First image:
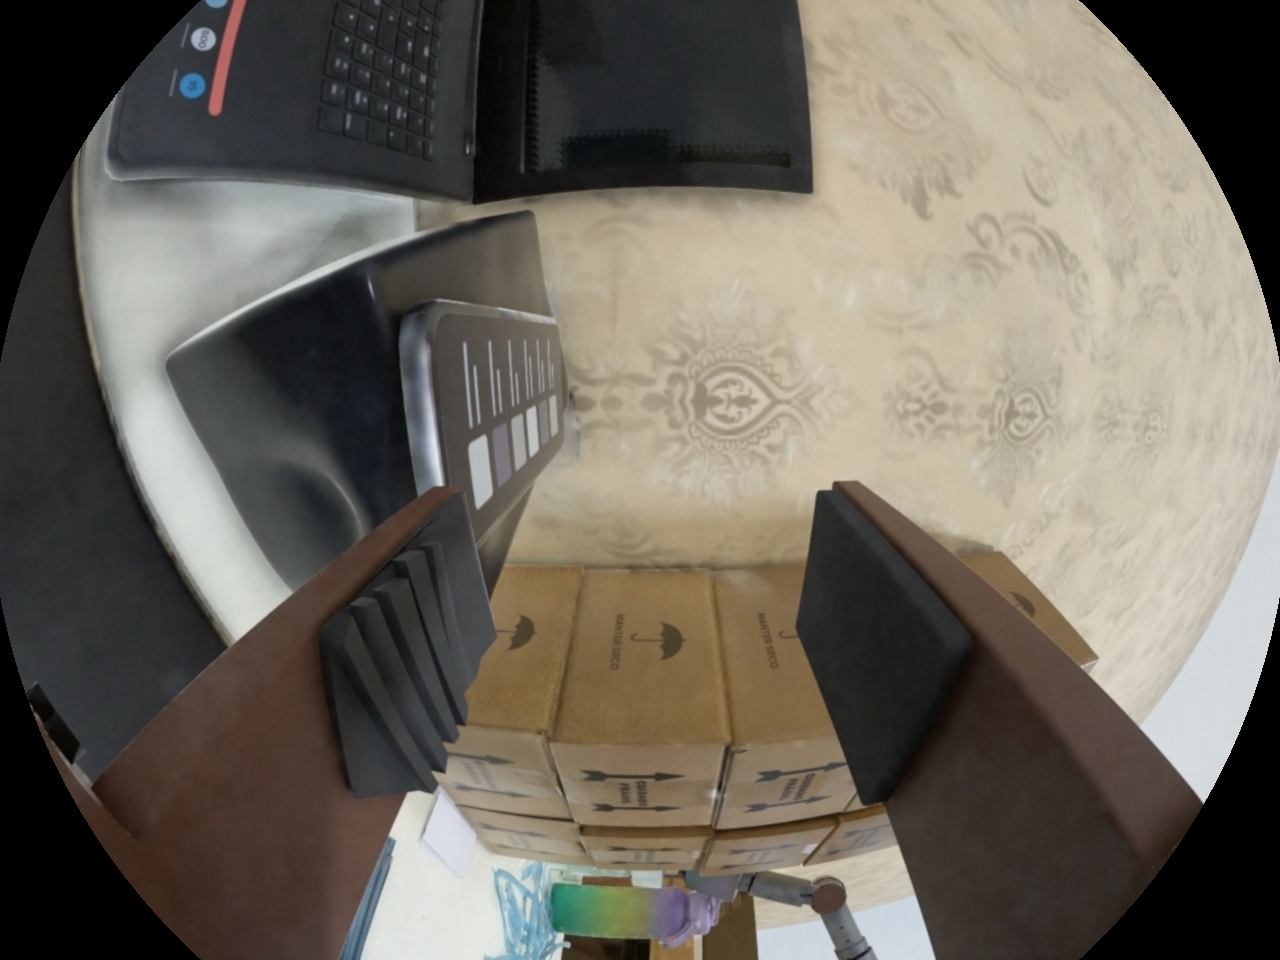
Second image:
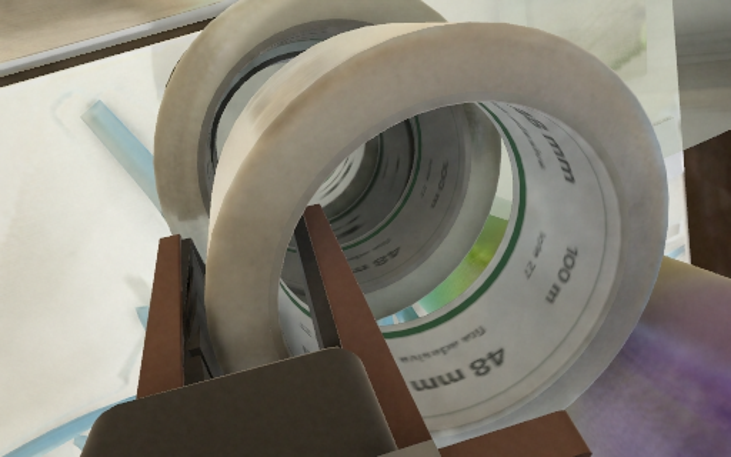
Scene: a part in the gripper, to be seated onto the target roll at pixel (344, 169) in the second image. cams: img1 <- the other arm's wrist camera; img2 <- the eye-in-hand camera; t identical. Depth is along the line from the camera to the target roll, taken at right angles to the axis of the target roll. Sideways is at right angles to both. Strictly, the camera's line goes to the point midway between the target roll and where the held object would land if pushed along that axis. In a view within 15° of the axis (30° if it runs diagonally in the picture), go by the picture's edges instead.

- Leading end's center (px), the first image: [636, 857]
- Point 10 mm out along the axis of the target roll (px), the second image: [351, 174]
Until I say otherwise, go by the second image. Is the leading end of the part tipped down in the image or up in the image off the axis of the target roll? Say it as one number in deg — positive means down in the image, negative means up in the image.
-6.1
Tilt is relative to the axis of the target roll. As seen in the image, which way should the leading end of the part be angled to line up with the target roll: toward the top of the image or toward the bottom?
bottom
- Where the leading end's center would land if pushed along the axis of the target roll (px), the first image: [630, 857]
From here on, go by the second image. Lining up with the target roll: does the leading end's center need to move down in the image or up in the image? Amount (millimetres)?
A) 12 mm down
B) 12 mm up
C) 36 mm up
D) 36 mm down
B
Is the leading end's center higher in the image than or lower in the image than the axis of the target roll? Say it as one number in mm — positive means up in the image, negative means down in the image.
-12
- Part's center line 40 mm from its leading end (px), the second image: [450, 274]
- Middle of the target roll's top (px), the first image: [630, 848]
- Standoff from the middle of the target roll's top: 10 mm
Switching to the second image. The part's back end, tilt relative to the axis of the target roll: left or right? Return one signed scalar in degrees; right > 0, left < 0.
-0.1
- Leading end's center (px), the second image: [395, 213]
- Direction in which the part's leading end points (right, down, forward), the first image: [-0.99, 0.00, 0.16]
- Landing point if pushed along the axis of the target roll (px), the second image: [385, 205]
